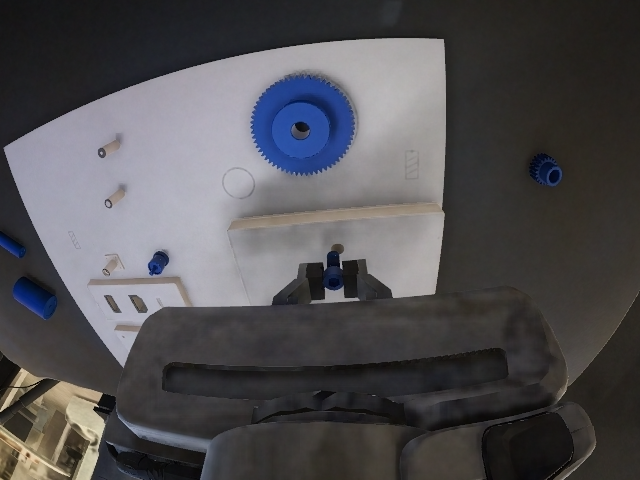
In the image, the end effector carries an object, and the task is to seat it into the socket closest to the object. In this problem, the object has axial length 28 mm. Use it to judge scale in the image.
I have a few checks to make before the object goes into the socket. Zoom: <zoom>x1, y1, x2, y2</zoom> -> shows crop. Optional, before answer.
<zoom>280, 210, 380, 310</zoom>
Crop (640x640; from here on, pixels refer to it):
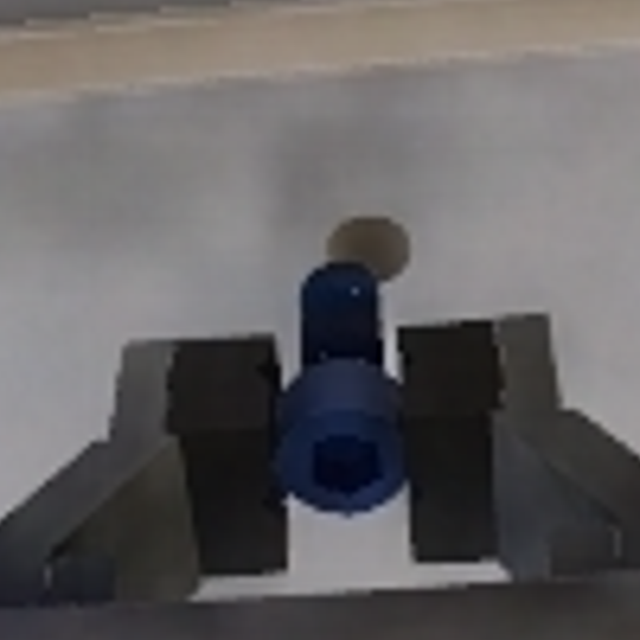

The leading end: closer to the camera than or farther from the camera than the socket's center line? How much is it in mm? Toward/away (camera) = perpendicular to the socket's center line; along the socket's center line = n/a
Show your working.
Leading end at [340, 289], socket at [368, 251]
Gap along the axis ≈ 9.7 mm
Pushed straight in, it lands at [339, 238]
Its miss has a component of 13.4 px closer to the camera
Scale that way ≈ 7.71 px/mm
Offset = 13.4 / 7.71 = 1.7 mm
Answer: 1.7 mm closer
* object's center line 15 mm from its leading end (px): [339, 378]
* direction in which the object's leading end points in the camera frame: [0.04, -0.54, 0.84]
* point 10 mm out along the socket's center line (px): [370, 304]
